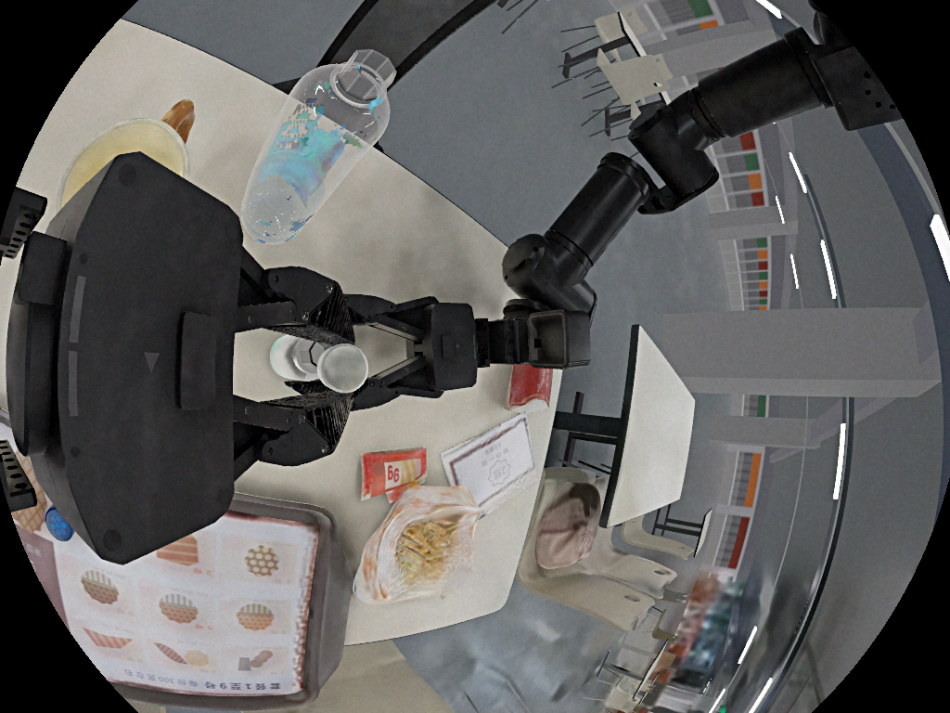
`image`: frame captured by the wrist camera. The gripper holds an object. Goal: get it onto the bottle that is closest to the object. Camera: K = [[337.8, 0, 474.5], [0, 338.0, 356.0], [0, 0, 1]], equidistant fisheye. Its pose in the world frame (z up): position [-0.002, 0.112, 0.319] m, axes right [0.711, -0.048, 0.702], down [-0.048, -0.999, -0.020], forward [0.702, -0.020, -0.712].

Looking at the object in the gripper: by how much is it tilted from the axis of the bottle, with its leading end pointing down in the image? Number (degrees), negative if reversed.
1

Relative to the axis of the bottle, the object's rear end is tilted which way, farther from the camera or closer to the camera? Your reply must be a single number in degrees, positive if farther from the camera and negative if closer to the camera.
-13

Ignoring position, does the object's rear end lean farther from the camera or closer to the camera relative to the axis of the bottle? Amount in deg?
13 degrees closer

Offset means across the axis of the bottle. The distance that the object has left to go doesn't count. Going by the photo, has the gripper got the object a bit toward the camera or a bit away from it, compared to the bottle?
A bit away from the camera, 4.0 mm.

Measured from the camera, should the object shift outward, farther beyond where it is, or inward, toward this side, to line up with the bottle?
Inward

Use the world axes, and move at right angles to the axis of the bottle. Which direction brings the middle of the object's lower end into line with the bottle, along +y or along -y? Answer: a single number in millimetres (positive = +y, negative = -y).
9.5

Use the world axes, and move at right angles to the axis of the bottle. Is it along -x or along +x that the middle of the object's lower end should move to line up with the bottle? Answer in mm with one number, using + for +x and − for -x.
-3.7

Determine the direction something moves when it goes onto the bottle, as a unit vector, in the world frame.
[0.00, 0.00, -1.00]

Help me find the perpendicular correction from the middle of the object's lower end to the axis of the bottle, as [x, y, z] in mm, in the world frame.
[-3.7, 9.5, 0.0]
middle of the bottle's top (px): (324, 353)
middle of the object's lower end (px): (338, 368)
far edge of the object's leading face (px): (359, 367)
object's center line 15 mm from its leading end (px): (342, 368)
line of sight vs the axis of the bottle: 19 degrees
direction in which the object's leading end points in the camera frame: [-0.53, 0.03, 0.85]
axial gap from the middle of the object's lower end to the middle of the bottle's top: 14.8 mm
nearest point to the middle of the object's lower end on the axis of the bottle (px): (331, 352)
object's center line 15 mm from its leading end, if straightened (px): (347, 368)
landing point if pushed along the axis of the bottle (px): (330, 367)
